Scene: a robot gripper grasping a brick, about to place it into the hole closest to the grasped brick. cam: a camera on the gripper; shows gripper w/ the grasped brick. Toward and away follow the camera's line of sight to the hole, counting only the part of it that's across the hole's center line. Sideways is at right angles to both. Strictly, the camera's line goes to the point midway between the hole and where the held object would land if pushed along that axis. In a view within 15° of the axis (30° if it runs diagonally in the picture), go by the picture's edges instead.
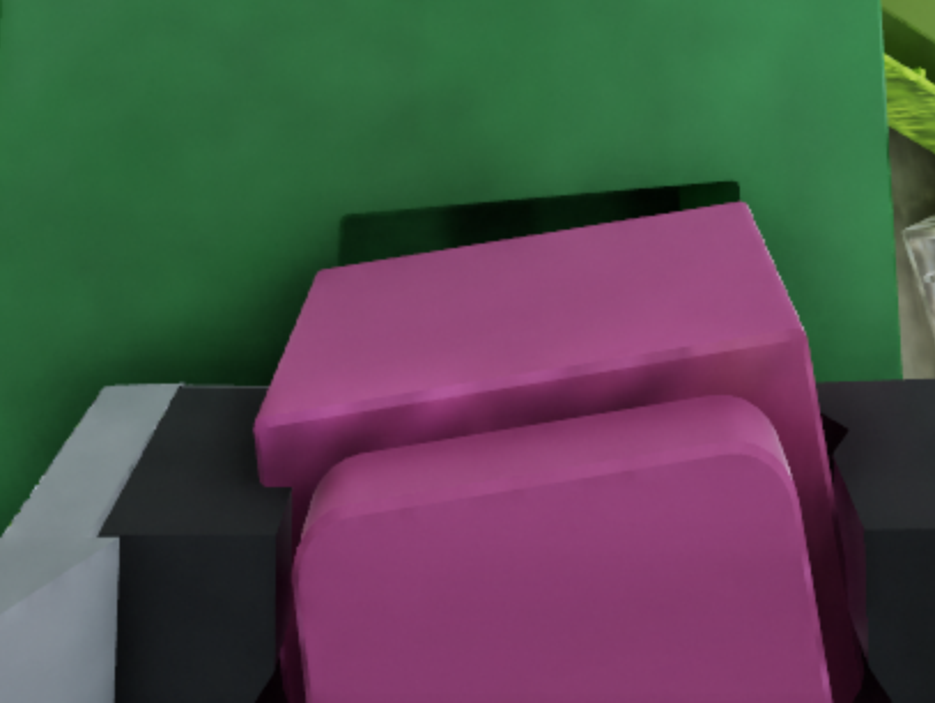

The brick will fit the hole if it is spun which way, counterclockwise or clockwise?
clockwise
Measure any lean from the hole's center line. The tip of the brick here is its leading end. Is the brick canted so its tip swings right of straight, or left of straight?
Right
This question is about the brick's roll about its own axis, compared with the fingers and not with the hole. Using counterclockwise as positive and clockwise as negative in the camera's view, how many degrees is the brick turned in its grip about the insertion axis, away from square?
+8°
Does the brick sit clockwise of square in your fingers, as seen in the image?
No
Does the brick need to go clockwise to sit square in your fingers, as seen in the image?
Yes
